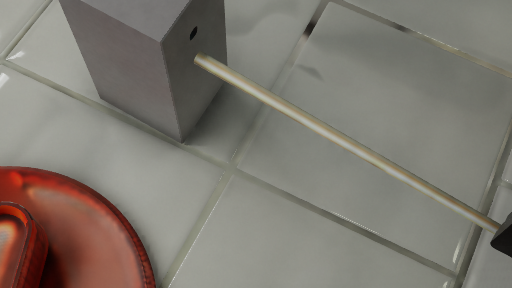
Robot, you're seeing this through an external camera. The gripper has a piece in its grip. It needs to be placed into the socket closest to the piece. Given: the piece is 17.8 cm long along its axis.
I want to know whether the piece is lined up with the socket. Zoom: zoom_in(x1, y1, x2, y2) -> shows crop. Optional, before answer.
zoom_in(90, 0, 260, 170)
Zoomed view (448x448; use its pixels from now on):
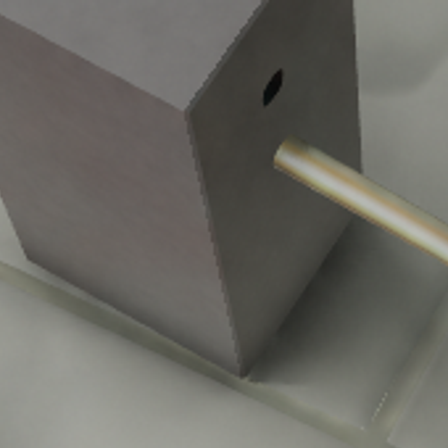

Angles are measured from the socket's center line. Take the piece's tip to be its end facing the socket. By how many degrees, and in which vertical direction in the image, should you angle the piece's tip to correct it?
2° down

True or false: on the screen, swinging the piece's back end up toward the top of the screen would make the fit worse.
False

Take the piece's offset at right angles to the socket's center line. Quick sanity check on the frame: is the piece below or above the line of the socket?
Below

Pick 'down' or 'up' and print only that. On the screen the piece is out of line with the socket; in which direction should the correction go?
up

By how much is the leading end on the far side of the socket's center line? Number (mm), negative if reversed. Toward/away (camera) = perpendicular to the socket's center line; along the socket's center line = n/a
-9

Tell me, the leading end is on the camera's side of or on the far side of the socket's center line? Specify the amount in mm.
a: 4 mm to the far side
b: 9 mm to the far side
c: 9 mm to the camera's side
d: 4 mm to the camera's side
c

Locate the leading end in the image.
[282, 150]

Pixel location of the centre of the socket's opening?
[273, 87]

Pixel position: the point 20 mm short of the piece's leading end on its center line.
[416, 227]

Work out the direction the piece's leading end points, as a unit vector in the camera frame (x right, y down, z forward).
[-0.86, -0.50, 0.11]

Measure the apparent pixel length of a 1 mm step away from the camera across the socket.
2.4

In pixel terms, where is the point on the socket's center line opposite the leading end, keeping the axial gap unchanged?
[322, 113]

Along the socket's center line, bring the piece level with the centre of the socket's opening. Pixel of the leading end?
[231, 123]

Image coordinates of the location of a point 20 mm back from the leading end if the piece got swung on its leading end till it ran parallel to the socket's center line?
[417, 221]

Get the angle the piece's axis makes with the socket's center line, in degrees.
4°
